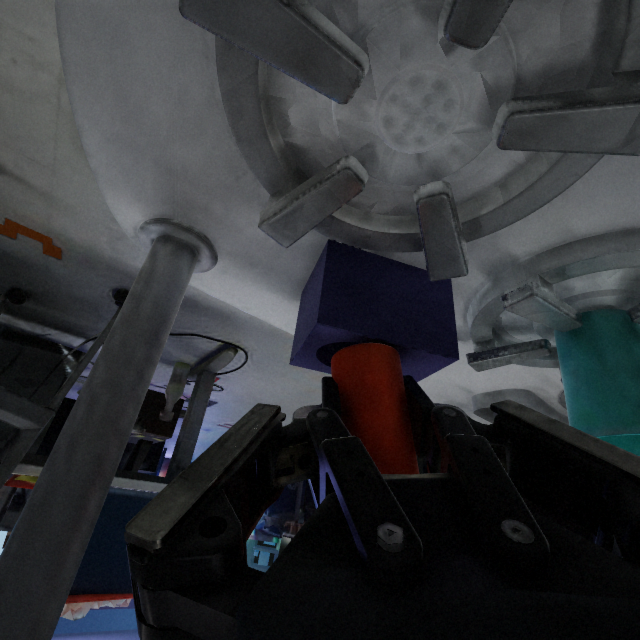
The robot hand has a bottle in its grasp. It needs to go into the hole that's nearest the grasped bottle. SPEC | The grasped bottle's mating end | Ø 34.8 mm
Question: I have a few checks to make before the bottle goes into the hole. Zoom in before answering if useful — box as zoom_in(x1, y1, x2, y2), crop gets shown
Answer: zoom_in(260, 280, 450, 470)
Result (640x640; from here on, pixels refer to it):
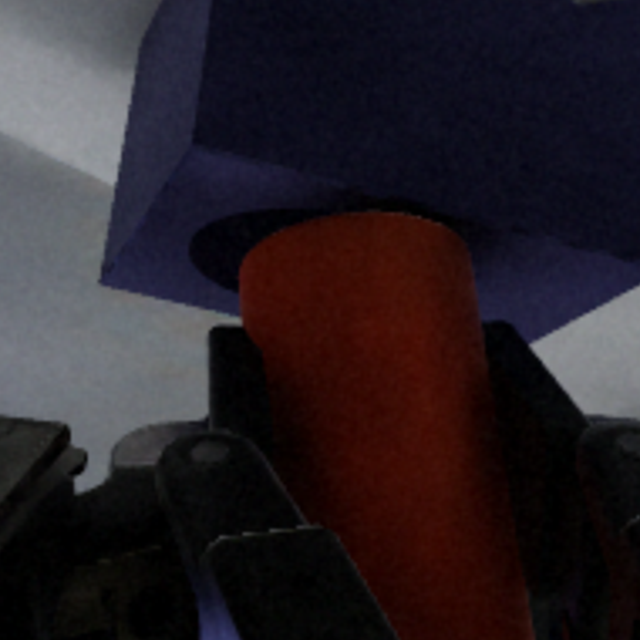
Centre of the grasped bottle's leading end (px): [352, 261]
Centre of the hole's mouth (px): [305, 263]
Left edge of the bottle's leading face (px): [238, 267]
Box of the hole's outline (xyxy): [188, 208, 425, 308]
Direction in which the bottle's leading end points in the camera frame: [-0.03, -0.85, 0.53]
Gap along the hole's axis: 2.5 mm
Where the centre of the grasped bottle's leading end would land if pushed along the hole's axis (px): [353, 246]
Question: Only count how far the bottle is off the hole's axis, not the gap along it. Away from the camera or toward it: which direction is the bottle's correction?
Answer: Away from the camera.
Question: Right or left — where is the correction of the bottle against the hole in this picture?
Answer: Left
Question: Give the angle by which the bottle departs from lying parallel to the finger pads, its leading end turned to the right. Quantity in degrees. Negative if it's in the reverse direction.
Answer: -1
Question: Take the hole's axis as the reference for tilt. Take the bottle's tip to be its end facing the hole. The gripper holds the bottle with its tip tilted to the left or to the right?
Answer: The tip is tilted to the left.
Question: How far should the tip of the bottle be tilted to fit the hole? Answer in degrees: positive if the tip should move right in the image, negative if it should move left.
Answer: +8°
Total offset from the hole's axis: 10.4 mm
